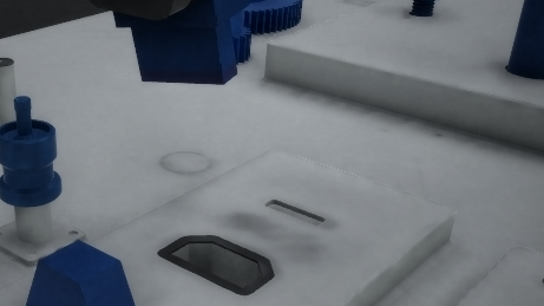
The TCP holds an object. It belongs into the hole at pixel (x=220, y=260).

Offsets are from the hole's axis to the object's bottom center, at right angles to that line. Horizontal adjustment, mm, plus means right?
7 mm
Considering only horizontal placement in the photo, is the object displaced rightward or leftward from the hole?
It's displaced leftward.
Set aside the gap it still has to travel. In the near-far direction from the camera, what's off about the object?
It's too far from the camera.
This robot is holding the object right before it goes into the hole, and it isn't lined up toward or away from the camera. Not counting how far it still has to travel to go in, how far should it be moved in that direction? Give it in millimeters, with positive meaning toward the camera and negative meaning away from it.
+8 mm
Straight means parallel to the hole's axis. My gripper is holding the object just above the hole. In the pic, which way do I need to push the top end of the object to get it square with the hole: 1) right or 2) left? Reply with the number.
1
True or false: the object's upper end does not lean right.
true
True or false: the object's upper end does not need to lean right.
false
